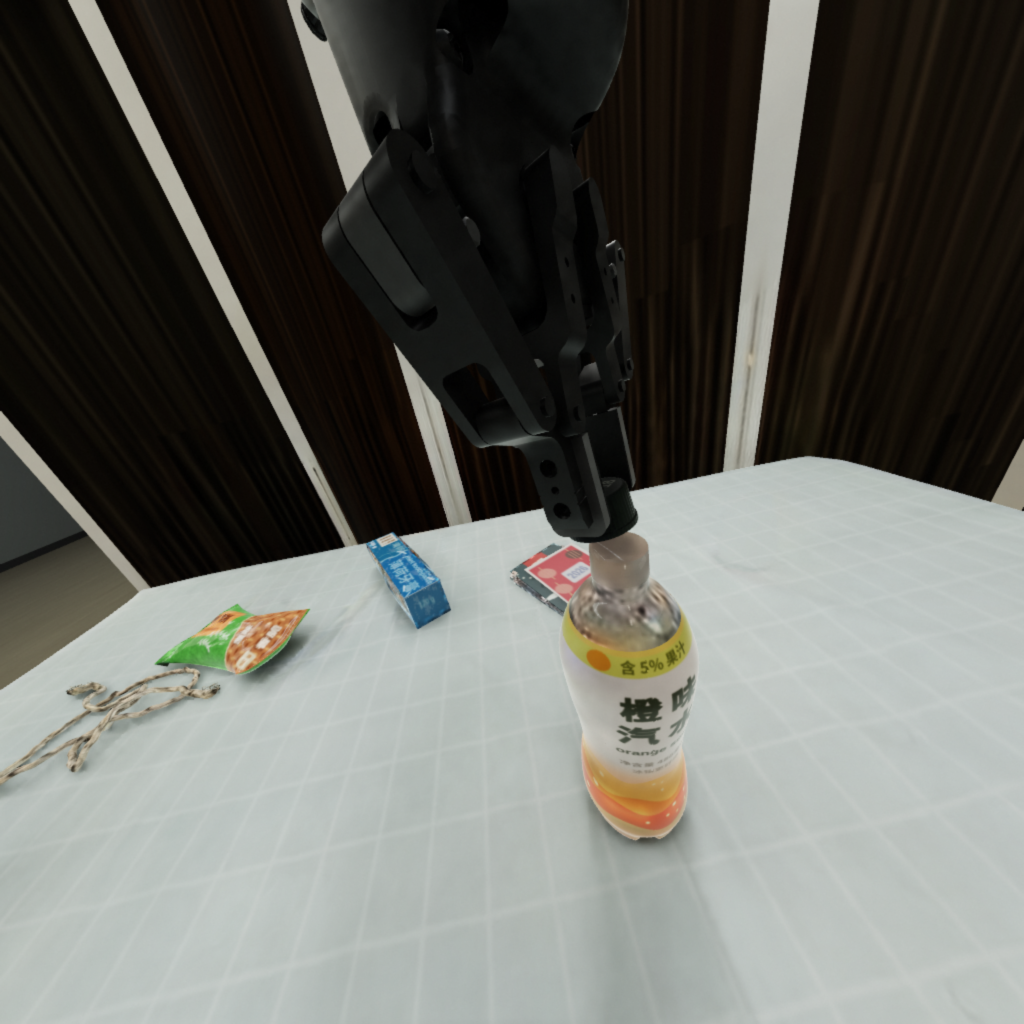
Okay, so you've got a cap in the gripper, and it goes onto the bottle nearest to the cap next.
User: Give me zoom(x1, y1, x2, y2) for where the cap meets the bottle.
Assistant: zoom(550, 440, 720, 610)
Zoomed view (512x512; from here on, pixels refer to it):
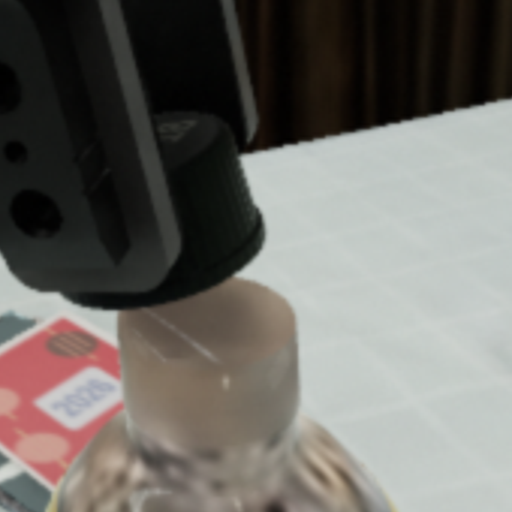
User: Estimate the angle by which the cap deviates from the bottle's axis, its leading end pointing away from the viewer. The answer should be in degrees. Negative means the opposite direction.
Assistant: -4
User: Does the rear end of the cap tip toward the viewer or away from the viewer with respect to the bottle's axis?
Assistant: Away
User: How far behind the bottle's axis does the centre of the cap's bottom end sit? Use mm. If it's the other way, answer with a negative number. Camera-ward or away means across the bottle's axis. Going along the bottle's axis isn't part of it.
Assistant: 1.8
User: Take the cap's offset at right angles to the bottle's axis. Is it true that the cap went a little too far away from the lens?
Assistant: Yes
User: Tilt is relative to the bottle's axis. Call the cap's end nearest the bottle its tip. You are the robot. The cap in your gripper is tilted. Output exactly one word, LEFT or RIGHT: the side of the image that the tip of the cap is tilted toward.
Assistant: RIGHT
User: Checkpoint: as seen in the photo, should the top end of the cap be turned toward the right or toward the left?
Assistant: right
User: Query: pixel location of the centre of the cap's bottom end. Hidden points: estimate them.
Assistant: [156, 255]
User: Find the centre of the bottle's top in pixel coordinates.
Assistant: [203, 318]
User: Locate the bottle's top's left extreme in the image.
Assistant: [115, 320]
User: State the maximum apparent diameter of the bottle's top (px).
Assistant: 180
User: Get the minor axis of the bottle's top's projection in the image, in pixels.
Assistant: 96
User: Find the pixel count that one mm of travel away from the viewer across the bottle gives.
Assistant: 3.8
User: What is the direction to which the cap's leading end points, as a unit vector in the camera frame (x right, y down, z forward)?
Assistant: [0.36, 0.88, 0.31]
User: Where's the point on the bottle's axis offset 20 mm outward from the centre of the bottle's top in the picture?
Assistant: [197, 195]
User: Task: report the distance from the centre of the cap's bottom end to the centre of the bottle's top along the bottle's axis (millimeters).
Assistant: 9.9
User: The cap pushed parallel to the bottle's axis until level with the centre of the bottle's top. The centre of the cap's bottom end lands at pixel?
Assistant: [160, 312]
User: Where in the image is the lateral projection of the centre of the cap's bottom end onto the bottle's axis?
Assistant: [200, 259]
